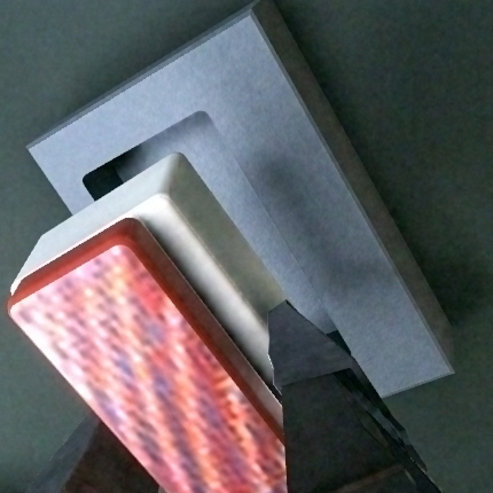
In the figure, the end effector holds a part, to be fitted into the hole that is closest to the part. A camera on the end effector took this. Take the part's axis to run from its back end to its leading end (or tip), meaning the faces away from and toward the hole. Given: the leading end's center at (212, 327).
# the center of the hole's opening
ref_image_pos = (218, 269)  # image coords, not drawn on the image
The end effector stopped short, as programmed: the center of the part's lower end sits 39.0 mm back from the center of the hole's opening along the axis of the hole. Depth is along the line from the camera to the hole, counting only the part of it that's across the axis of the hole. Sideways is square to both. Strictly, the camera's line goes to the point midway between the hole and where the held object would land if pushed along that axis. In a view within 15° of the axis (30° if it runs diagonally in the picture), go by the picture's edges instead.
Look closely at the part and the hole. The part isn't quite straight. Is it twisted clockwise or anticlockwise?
anticlockwise
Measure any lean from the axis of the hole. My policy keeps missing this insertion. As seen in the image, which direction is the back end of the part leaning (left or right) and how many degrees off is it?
Right, 8.0 degrees
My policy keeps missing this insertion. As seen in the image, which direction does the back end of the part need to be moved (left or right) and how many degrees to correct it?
Left, 8.0 degrees
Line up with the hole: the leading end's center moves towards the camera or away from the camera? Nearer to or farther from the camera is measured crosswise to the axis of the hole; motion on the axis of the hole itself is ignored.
away
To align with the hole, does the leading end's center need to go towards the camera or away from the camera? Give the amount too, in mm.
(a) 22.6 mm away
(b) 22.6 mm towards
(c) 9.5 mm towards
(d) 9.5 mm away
d
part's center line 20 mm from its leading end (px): (202, 388)
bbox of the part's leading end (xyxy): [37, 145, 373, 472]
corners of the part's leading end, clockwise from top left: (37, 235), (180, 145), (373, 411), (237, 472)
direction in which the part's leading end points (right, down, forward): [0.08, -0.49, 0.87]
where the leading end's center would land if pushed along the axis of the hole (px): (248, 245)
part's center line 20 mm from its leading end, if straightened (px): (187, 384)
